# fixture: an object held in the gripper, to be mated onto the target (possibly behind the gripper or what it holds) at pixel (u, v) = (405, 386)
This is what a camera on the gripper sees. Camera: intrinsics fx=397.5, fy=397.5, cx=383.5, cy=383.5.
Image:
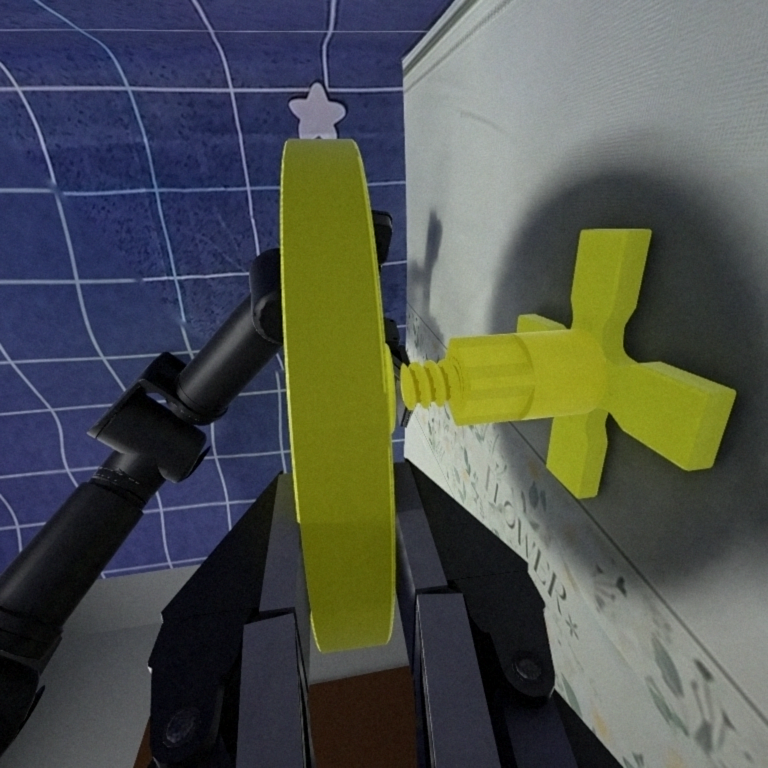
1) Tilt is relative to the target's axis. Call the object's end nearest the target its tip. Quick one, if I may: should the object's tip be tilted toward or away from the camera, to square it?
Away

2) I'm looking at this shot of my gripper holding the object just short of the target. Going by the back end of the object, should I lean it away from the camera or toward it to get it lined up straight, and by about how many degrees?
Toward the camera, 2°

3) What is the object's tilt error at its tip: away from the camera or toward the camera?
The tip is off by 2° toward the camera.
